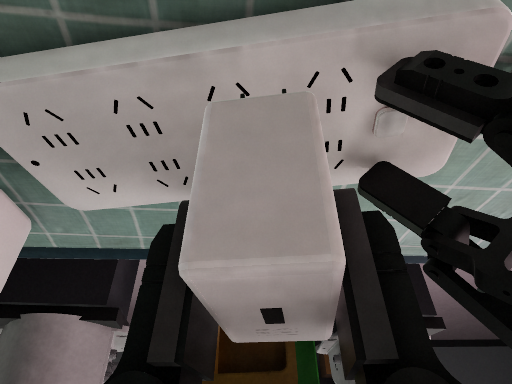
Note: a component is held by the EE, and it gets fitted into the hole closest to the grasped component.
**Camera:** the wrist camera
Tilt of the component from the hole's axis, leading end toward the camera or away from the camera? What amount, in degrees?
toward, 1.0°

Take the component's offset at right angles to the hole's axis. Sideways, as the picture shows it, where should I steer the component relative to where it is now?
Further left

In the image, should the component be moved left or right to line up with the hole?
Left

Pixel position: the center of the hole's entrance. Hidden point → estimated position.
(245, 302)

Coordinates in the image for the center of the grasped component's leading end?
(277, 263)

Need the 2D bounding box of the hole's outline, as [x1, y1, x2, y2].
[204, 243, 287, 374]

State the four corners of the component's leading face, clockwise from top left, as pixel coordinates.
(237, 206), (313, 201), (331, 341), (230, 344)

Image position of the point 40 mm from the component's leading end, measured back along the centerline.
(262, 184)

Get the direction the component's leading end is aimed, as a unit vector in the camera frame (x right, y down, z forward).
[0.13, 0.61, 0.78]

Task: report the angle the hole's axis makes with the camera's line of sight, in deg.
20.4°

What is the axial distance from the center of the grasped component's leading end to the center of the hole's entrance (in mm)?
28 mm

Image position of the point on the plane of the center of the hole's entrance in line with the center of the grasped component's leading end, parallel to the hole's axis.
(284, 293)

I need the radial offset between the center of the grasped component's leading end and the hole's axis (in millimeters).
16 mm
